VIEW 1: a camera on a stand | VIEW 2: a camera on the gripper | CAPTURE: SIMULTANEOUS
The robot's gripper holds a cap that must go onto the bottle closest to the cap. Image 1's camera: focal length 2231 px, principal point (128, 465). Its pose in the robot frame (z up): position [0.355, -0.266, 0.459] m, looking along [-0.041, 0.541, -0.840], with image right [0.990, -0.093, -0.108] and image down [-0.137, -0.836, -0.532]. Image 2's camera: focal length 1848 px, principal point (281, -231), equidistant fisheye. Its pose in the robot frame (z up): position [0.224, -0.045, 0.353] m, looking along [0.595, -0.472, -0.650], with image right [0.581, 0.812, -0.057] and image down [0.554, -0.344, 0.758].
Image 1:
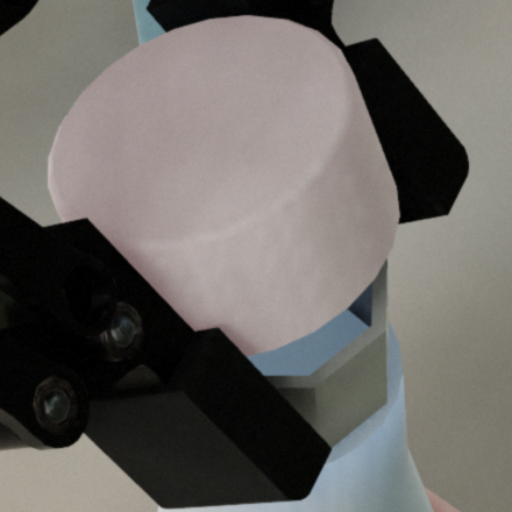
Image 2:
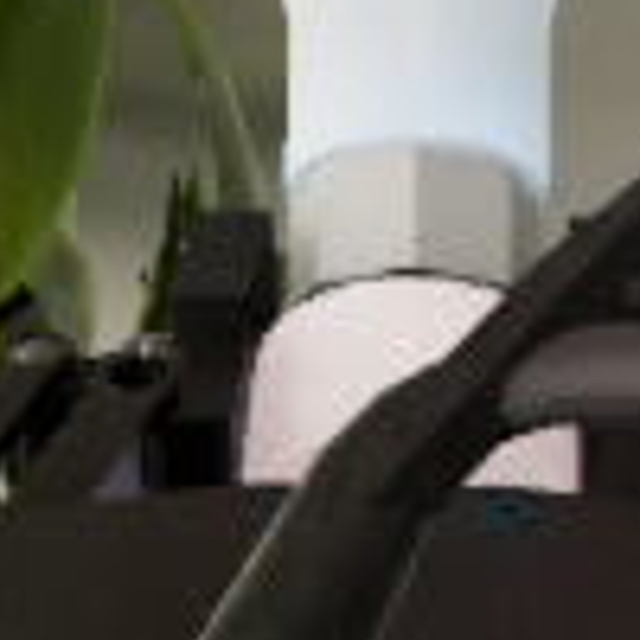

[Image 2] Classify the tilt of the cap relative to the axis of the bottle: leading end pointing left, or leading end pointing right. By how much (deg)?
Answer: right, 1 deg
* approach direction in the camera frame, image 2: [0.06, -0.76, 0.65]
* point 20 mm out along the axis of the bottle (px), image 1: (258, 160)
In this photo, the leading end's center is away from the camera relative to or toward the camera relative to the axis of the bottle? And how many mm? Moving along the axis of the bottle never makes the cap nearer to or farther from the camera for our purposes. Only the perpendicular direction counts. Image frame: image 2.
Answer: toward, 2 mm
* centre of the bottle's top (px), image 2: (413, 321)
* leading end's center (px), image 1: (248, 239)
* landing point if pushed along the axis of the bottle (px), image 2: (417, 312)
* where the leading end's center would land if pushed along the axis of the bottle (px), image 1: (253, 283)
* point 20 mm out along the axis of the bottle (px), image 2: (408, 518)
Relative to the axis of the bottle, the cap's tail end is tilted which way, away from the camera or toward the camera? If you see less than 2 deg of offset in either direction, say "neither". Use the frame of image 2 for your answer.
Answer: toward
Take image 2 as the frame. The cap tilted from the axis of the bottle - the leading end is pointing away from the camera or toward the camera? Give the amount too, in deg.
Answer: away, 15 deg
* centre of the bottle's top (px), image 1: (270, 291)
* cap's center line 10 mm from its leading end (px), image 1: (216, 168)
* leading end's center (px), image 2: (415, 380)
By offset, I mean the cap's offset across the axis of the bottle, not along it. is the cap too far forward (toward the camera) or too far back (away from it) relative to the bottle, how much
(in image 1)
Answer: too far back, 1 mm
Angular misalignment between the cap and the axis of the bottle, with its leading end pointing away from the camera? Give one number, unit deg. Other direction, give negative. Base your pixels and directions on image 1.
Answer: -7
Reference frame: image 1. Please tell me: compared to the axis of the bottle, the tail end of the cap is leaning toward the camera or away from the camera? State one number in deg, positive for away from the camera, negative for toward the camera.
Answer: 7
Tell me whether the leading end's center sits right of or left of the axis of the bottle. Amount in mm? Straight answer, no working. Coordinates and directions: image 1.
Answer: left, 2 mm
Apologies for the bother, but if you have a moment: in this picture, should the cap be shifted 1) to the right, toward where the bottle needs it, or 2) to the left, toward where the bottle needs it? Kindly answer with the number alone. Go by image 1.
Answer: 1
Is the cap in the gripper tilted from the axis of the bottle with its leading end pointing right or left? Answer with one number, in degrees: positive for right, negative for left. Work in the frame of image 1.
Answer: 13
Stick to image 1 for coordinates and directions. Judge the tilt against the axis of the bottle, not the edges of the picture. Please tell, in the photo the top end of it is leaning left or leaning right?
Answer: left
